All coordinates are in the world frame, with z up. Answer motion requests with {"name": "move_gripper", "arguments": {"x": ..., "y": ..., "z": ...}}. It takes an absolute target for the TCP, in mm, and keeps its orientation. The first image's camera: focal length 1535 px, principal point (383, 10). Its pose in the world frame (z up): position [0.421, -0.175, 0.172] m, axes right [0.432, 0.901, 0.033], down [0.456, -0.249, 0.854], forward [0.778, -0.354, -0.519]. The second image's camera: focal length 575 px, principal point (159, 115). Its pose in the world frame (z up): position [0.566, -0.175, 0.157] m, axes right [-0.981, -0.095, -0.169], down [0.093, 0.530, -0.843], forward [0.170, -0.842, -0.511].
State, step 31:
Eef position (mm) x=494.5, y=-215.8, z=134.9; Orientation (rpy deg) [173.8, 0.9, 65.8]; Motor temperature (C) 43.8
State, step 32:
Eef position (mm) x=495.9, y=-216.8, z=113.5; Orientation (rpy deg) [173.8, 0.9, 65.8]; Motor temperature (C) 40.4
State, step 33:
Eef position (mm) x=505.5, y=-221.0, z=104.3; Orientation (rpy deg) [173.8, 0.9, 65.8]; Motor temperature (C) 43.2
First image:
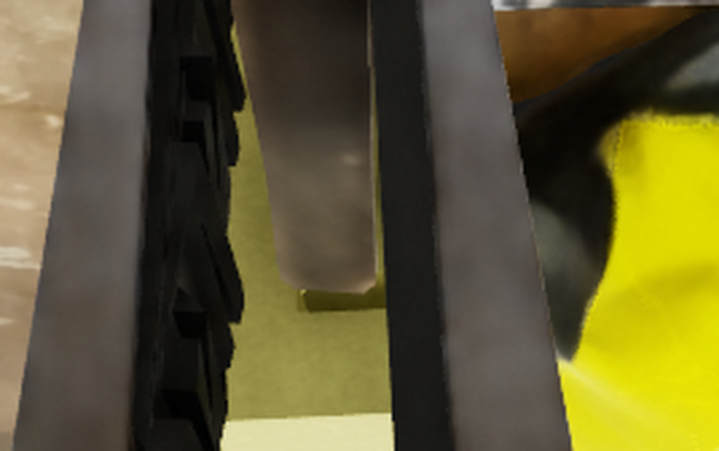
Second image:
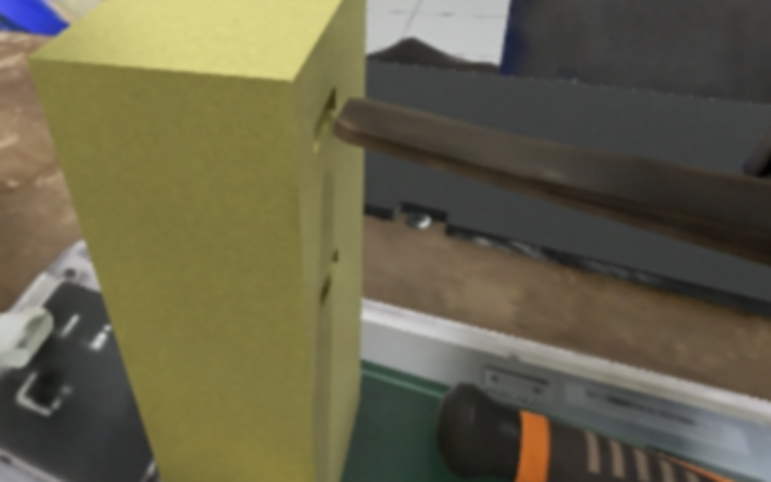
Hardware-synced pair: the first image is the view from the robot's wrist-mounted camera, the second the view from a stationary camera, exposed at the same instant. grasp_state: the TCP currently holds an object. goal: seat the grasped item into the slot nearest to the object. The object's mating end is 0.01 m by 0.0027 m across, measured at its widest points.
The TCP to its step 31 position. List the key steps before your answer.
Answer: Now at x=505.5, y=-221.0, z=104.3
Move by x=-11.0, y=5.2, z=30.6
x: 505.5 - 11.0 = 494.5
y: -221.0 + 5.2 = -215.8
z: 104.3 + 30.6 = 134.9
So: {"name": "move_gripper", "arguments": {"x": 494.5, "y": -215.8, "z": 134.9}}
